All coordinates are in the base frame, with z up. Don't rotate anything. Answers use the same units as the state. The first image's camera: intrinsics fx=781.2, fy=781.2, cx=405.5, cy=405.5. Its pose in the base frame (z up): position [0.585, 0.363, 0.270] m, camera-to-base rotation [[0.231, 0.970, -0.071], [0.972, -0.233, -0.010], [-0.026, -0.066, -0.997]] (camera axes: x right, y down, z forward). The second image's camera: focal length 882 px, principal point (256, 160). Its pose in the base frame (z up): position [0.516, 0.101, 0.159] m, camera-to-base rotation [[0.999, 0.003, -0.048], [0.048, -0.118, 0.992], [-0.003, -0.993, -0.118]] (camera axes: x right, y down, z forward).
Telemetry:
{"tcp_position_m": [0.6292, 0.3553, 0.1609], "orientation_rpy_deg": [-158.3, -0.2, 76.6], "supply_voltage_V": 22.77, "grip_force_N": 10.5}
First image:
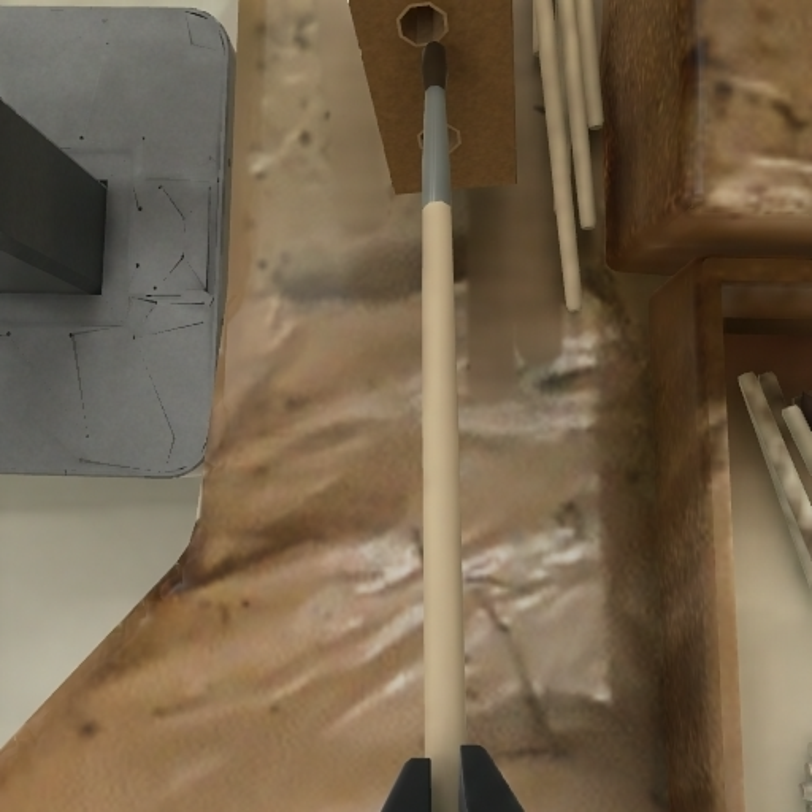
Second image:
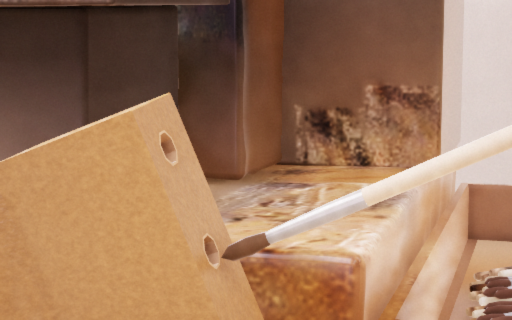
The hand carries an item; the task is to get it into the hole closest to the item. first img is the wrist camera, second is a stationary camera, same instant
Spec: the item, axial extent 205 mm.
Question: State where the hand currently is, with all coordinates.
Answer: [0.6292, 0.3553, 0.1609]

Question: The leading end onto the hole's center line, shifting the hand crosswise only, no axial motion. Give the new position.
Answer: [0.6274, 0.3529, 0.1641]
